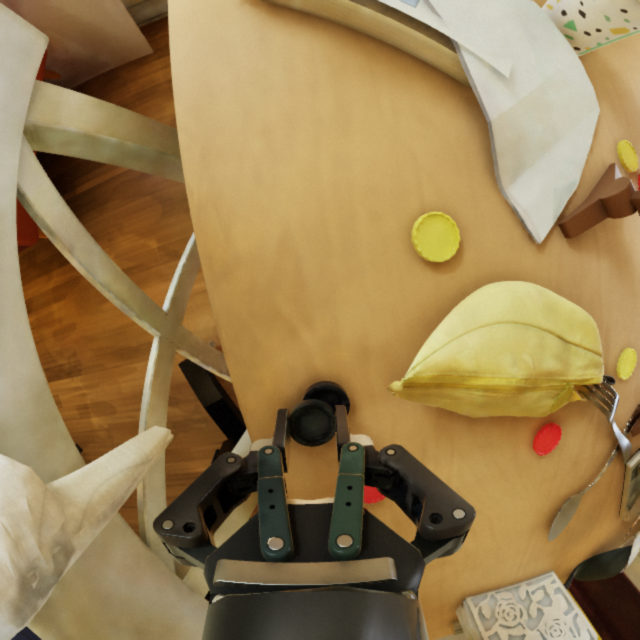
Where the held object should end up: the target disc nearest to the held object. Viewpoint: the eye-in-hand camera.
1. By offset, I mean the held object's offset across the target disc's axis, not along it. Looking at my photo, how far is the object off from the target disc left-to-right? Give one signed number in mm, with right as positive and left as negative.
-9 mm
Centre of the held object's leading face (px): (312, 420)
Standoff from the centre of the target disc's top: 3 mm
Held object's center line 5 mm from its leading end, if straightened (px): (312, 424)
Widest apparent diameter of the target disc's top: 49 px
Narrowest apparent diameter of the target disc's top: 43 px
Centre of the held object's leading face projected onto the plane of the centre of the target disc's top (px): (312, 418)
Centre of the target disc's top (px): (325, 407)
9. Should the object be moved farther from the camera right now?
No
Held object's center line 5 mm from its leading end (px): (312, 424)
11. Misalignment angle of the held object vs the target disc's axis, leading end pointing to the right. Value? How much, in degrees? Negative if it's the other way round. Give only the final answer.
-1
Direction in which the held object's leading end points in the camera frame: [-0.05, -0.19, 0.98]
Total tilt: 1°
